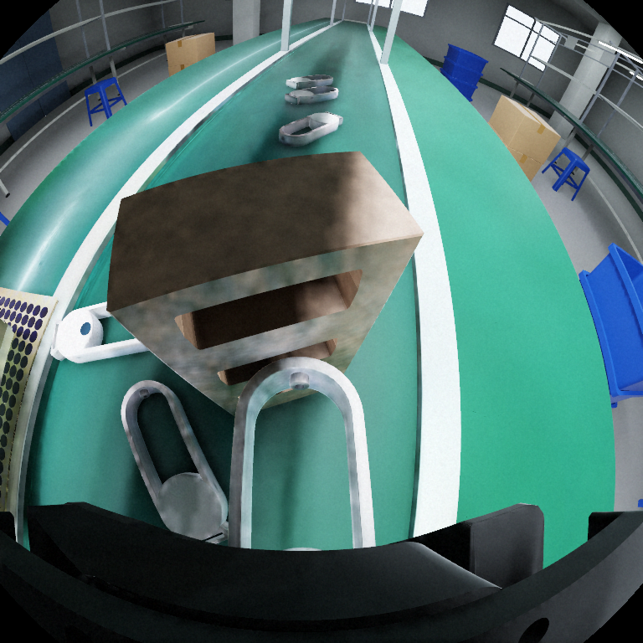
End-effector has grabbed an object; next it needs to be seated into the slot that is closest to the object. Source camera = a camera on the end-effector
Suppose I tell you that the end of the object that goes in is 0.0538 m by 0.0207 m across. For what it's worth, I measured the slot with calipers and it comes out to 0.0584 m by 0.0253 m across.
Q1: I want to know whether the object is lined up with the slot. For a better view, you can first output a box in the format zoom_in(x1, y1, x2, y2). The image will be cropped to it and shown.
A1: zoom_in(70, 220, 380, 530)
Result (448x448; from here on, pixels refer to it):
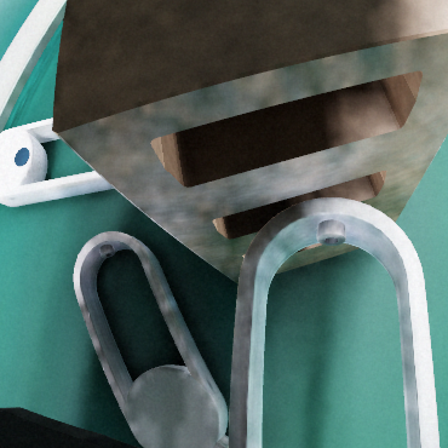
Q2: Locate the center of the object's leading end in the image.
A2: (331, 209)
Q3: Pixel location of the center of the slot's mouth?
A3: (302, 207)
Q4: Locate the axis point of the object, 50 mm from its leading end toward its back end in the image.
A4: (332, 363)
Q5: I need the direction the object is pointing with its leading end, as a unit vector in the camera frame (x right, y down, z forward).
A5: [-0.04, -0.79, 0.62]
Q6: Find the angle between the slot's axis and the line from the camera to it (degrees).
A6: 72°
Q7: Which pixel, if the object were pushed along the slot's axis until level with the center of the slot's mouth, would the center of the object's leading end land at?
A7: (328, 199)
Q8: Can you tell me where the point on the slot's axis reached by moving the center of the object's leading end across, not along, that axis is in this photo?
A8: (305, 218)
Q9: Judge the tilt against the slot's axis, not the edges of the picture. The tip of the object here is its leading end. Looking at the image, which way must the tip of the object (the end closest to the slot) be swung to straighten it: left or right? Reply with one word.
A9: left
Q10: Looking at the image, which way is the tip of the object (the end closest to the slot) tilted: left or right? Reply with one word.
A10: right
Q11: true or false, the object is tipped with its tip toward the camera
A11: false
